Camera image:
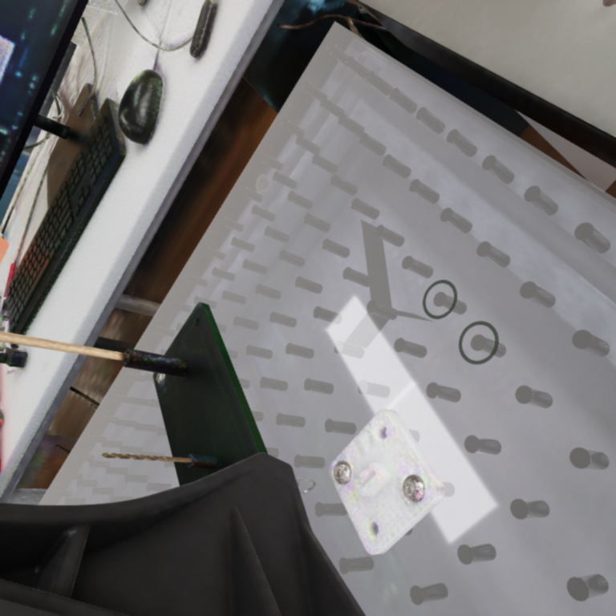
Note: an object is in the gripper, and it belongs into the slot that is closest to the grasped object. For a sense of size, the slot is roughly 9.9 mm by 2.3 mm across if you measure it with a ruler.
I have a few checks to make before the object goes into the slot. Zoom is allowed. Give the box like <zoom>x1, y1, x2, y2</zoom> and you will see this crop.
<zoom>290, 400, 410, 520</zoom>
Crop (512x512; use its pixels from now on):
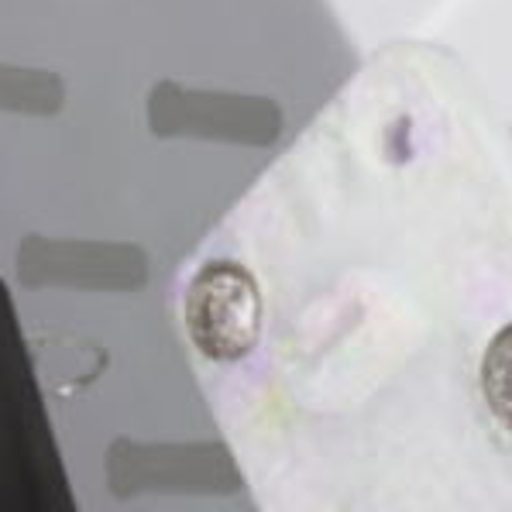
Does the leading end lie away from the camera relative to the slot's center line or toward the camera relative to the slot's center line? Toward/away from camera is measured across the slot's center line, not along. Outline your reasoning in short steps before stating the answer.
Leading end at (100, 371), slot at (325, 338)
Gap along the axis ≈ 28.5 mm
Pushed straight in, it lands at (344, 379)
Its miss has a component of 19.5 px toward the camera
Scale that way ≈ 8.79 px/mm
Offset = 19.5 / 8.79 = 2.2 mm
=> toward
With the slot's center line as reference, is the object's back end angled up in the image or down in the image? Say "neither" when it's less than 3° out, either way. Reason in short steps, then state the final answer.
Leading end at (100, 371)
10 mm back along its center line: (10, 367)
If it were straight, that would be at (2, 368)
The difference has a component of 0.8 px up in the image
At about 14.17 px/mm, that's 0.8 / 14.17 = 0.1 mm
Its back end leans asin(0.1 / 10) = 1° that way, so its leading end points down in the image
=> neither
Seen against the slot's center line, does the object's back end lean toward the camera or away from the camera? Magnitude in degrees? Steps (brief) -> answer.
If it were straight, the object would be seen about 47° from end-on
It's seen about 42° from end-on
Its back end leans 47 - 42 = 5° toward the camera, so its leading end points away from the camera
=> 5° toward
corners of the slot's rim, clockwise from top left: (353, 292), (366, 314), (297, 384), (286, 362)
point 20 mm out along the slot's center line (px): (160, 330)
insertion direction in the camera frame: [0.74, 0.24, 0.63]
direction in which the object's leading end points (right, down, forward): [0.68, 0.26, 0.68]
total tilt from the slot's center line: 5°
